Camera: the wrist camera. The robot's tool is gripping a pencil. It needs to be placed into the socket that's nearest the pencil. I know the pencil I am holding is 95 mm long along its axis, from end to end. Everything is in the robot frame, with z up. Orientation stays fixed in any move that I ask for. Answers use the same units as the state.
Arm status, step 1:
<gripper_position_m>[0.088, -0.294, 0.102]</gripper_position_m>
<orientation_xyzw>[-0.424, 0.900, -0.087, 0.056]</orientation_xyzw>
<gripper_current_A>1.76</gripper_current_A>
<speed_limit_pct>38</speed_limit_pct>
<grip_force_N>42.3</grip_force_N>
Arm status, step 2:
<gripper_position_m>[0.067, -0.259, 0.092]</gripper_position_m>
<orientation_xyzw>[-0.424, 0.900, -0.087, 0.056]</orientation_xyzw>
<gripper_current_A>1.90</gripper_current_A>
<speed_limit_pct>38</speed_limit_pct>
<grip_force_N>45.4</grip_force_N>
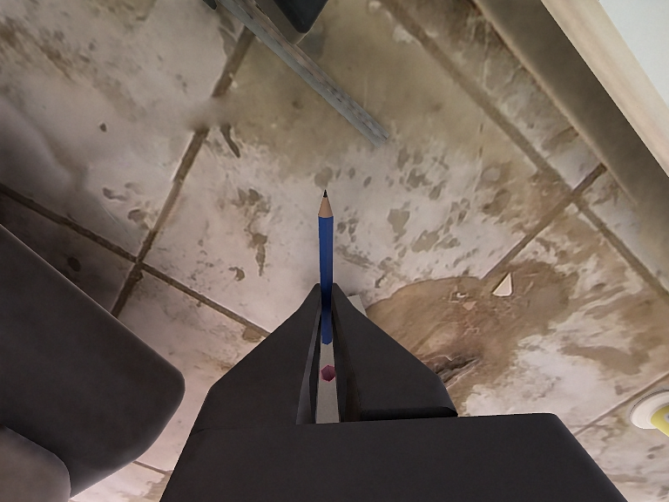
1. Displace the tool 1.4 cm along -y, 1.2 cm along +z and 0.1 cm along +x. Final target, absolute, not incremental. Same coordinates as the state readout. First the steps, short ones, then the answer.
Now at [0.067, -0.259, 0.092]
Move by [0.001, -0.014, 0.012]
x: 0.067 + 0.001 = 0.068
y: -0.259 - 0.014 = -0.273
z: 0.092 + 0.012 = 0.104
Answer: [0.068, -0.273, 0.104]
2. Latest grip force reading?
45.4 N
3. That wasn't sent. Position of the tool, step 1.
[0.088, -0.294, 0.102]
